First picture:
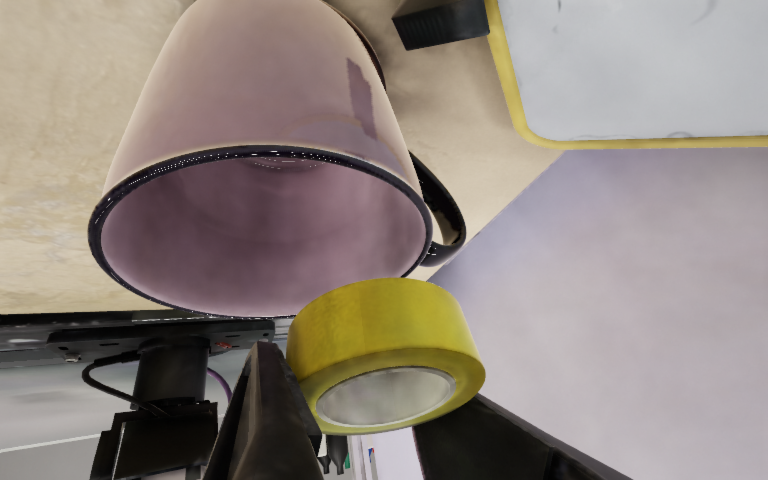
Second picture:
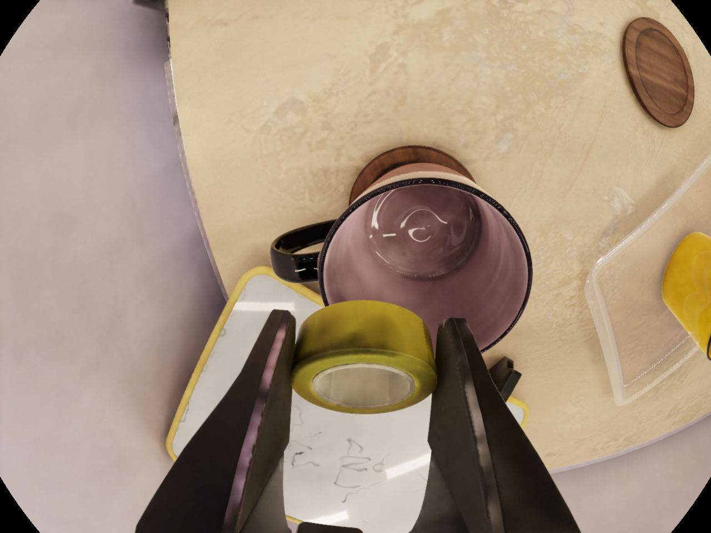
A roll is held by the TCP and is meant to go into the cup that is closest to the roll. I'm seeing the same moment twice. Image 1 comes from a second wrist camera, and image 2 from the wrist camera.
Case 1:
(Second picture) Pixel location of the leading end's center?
(364, 345)

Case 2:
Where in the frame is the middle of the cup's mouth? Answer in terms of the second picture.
(426, 290)

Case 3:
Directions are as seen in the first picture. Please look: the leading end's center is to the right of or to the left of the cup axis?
Right

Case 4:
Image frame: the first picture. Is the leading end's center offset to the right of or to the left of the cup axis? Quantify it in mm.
23.0 mm right

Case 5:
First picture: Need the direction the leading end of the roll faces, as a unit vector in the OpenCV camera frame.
[-0.15, -0.67, 0.72]

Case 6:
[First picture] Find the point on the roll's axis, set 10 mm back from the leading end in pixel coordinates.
(382, 369)

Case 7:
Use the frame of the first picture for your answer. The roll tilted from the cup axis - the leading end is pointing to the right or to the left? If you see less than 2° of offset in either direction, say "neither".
Right

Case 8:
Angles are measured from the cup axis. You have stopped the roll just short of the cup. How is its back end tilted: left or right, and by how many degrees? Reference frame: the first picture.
Left, 3°

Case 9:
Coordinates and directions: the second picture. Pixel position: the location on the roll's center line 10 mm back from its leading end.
(363, 369)

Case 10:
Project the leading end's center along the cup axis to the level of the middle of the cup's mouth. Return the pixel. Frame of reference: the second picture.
(374, 304)

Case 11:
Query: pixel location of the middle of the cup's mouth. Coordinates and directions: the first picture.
(287, 262)

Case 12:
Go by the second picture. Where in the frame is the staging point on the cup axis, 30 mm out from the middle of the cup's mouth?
(426, 339)

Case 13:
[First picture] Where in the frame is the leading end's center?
(377, 333)

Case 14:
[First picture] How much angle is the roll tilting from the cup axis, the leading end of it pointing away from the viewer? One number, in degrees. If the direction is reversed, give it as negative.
15

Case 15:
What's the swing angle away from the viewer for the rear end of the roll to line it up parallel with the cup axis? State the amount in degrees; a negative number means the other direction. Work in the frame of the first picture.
15

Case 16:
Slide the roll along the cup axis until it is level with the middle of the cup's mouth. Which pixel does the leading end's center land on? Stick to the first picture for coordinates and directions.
(363, 253)

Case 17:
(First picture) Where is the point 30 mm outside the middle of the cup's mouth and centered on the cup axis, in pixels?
(291, 366)

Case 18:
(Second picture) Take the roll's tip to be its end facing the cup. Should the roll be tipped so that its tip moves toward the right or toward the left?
Its tip should move toward the right.

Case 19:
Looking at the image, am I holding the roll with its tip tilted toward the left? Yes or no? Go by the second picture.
Yes
